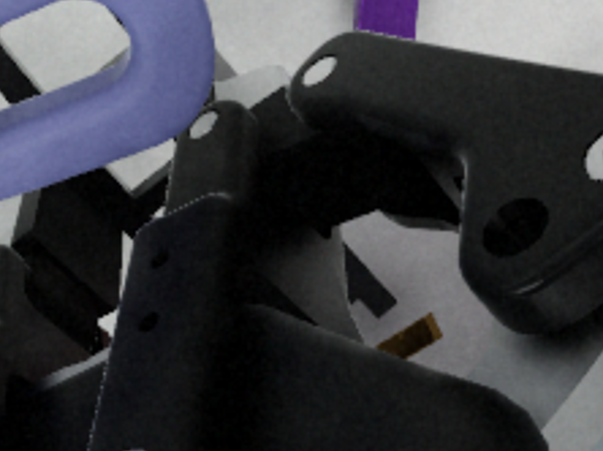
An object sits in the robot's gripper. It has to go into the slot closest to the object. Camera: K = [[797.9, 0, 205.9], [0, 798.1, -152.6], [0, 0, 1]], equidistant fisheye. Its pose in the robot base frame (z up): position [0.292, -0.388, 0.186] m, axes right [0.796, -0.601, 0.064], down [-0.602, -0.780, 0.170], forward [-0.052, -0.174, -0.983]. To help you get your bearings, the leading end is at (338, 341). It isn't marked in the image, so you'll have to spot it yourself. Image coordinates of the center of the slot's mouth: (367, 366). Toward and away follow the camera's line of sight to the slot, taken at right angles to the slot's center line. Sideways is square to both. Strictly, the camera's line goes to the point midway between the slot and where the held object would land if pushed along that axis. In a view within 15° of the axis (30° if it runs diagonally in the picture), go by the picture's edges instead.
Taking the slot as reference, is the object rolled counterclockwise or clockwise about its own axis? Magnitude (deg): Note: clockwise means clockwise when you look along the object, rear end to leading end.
counterclockwise, 15.2°

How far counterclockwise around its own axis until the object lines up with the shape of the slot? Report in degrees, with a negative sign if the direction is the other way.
-15.2
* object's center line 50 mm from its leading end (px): (205, 201)

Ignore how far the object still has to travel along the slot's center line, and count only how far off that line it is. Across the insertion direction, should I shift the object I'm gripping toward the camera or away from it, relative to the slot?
I should shift it toward the camera.

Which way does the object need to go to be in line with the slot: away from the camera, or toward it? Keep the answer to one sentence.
It needs to go toward the camera.
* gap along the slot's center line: 6 mm
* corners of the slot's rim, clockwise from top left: (304, 387), (424, 317), (434, 340), (310, 411)

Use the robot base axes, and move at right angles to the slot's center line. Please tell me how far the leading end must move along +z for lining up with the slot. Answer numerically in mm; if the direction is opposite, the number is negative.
6
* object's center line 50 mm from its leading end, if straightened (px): (205, 215)
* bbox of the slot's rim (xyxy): [304, 317, 434, 411]

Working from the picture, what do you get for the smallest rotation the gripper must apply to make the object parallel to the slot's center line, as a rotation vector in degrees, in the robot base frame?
[6, 0, 0]

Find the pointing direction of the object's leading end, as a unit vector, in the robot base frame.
[0.00, -1.00, 0.10]

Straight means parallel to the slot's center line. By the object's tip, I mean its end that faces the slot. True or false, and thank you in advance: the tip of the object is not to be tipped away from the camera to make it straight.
False
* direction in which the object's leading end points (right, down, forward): [0.60, 0.79, 0.08]
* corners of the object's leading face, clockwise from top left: (279, 376), (386, 290), (398, 302), (289, 392)

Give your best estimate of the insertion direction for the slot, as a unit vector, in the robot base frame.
[0.00, -1.00, 0.00]
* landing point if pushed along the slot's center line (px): (352, 353)
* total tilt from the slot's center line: 5.7°
